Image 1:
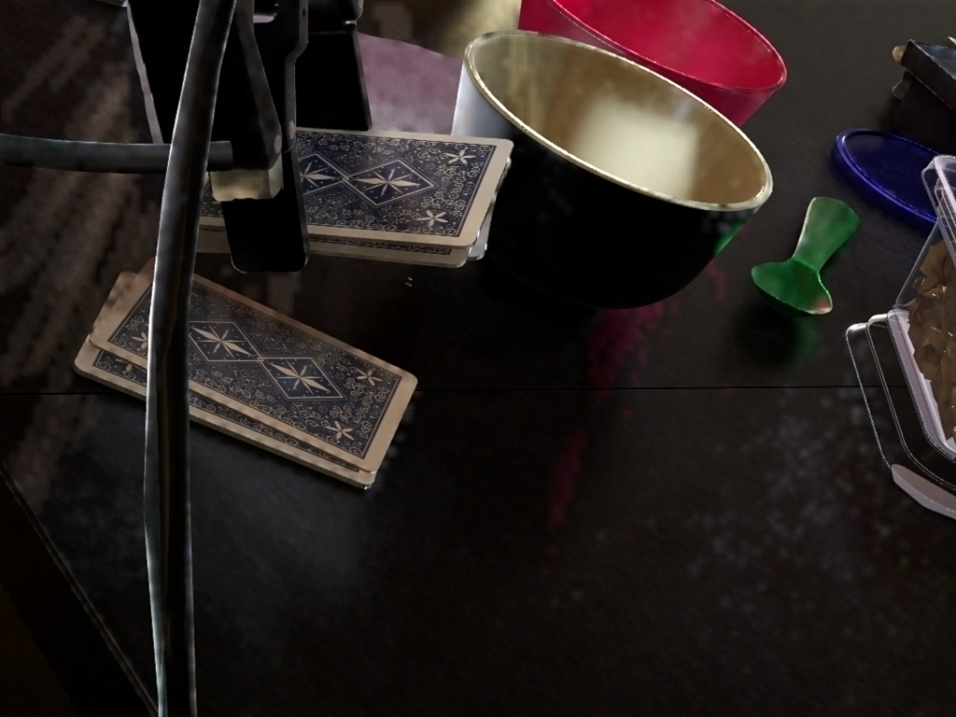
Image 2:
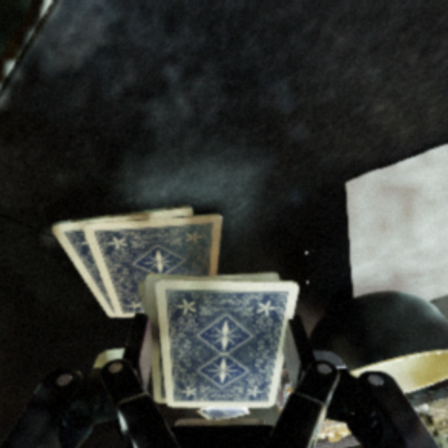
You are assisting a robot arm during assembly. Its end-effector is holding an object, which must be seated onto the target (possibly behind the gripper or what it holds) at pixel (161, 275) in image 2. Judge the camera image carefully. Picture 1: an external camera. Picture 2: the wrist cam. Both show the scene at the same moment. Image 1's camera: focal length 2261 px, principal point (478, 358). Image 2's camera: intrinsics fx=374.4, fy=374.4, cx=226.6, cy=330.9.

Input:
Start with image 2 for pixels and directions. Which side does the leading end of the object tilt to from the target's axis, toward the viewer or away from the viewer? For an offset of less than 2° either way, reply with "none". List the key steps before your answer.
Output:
If it were straight, the object would be seen about 67° from end-on
It's seen about 44° from end-on
Its tail end leans 67 - 44 = 23° toward the viewer, so its leading end points away from the viewer
Final answer: away
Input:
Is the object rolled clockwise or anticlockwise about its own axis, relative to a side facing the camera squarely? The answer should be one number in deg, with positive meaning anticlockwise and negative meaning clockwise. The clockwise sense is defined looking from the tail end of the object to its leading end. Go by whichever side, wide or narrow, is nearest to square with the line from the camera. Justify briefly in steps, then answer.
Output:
Across its leading end, its midline runs from (149, 347) to (280, 347)
Square to the camera, that would run from (149, 347) to (280, 347)
So it's rolled about 0°
Final answer: 0
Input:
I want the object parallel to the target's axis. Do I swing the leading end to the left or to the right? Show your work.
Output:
Leading end at (215, 347)
10 mm back along its center line: (215, 361)
If it were straight, that would be at (218, 365)
The difference has a component of 2.7 px to the left
At about 1.96 px/mm, that's 2.7 / 1.96 = 1.4 mm
Its tail end leans asin(1.4 / 10) = 8° that way, so its leading end points to the right
Final answer: left
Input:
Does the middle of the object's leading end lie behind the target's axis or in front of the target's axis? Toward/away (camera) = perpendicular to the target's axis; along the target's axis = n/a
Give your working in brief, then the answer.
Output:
Image 2: leading end at (215, 347), target at (161, 275)
Image 1: leading end at (343, 201), target at (260, 359)
Let g be the gap along the axis, d the offset away from image 2's camera, and s the offset to the right in image 2
s ≈ 23.9 mm
In image 2 it looks 39.2 mm out along the axis: 0.83 g + 0.56 d - 0.04 s = 39.2
In image 1 it looks 4.1 mm across the axis (right is positive): 1.0 d + 0.02 s = 4.1
Solving: g = 45.9 mm, d = 3.6 mm
Final answer: behind
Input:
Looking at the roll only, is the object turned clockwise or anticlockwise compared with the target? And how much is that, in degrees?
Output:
anticlockwise, 1°
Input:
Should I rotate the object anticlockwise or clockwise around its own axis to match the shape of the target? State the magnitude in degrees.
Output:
clockwise, 1°
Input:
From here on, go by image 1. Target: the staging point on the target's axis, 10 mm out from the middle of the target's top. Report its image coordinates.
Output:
(272, 331)
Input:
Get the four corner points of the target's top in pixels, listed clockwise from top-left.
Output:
(153, 253), (421, 376), (377, 474), (84, 339)
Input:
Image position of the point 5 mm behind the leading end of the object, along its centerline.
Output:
(342, 186)
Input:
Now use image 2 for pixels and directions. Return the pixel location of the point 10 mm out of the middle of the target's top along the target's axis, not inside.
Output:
(162, 290)
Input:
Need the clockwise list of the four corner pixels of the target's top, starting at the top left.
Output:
(80, 224), (223, 214), (213, 308), (117, 318)
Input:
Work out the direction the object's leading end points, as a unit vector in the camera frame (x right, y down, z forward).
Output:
[-0.02, -0.66, 0.75]
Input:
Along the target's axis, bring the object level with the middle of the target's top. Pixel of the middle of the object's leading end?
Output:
(203, 274)
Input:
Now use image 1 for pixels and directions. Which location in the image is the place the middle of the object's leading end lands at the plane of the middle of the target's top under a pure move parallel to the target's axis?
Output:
(288, 329)
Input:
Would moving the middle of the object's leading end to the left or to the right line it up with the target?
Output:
left
